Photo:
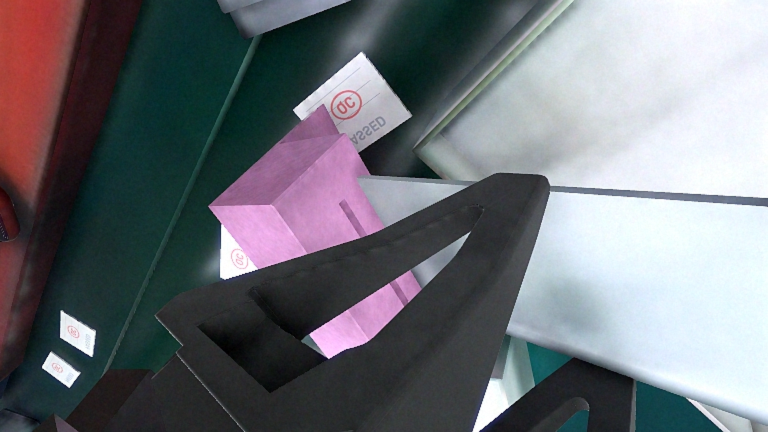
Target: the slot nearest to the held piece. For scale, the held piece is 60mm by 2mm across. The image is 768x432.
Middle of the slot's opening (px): (384, 268)
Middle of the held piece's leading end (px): (398, 246)
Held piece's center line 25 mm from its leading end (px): (449, 257)
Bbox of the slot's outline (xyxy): [338, 198, 422, 329]
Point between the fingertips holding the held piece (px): (572, 276)
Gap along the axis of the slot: 6.0 mm
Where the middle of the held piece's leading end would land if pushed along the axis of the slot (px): (386, 245)
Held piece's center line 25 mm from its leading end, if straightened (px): (457, 249)
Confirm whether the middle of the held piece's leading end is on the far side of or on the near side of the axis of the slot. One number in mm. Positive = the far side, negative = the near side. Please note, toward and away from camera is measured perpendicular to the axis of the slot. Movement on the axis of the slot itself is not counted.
0.4
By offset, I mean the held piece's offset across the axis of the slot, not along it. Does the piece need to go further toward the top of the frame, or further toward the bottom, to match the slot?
Further toward the bottom
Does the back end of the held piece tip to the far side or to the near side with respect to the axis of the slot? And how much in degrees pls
7 degrees to the near side
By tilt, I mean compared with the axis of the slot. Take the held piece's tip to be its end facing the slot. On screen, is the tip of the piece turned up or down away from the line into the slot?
up
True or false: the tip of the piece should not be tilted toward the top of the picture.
True
